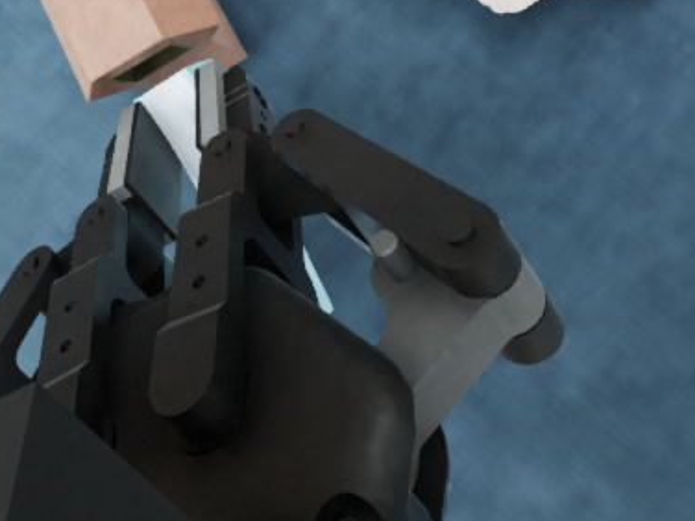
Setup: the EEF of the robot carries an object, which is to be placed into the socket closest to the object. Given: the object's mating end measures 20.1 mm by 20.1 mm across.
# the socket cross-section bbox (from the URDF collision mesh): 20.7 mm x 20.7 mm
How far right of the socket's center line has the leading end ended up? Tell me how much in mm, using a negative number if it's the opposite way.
4.0
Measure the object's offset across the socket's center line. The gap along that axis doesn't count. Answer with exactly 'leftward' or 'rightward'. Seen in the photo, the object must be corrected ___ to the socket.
leftward
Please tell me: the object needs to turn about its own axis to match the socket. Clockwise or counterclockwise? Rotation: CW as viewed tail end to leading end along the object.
clockwise
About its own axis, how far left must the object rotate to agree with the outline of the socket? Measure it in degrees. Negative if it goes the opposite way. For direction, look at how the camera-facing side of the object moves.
-13
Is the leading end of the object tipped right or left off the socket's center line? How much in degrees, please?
right, 1 degree
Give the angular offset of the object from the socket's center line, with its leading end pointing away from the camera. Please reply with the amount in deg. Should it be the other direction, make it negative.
-1
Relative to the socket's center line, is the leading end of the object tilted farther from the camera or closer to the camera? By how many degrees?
closer, 1 degree
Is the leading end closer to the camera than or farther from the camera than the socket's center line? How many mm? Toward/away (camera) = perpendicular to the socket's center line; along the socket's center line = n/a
Hard to tell from this view: probably between 4.0 mm closer and 8.0 mm farther. A closer look or another angle would help.
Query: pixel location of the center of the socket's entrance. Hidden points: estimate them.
[153, 64]
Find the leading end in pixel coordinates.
[174, 75]
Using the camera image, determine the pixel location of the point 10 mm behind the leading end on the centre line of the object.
[189, 106]
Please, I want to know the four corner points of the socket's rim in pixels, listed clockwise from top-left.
[111, 80], [170, 44], [192, 49], [137, 81]
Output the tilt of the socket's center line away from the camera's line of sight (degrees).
78 degrees
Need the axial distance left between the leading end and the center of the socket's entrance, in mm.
6.5 mm
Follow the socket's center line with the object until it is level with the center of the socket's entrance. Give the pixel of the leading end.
[164, 56]
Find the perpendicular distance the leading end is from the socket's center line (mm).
4.4 mm
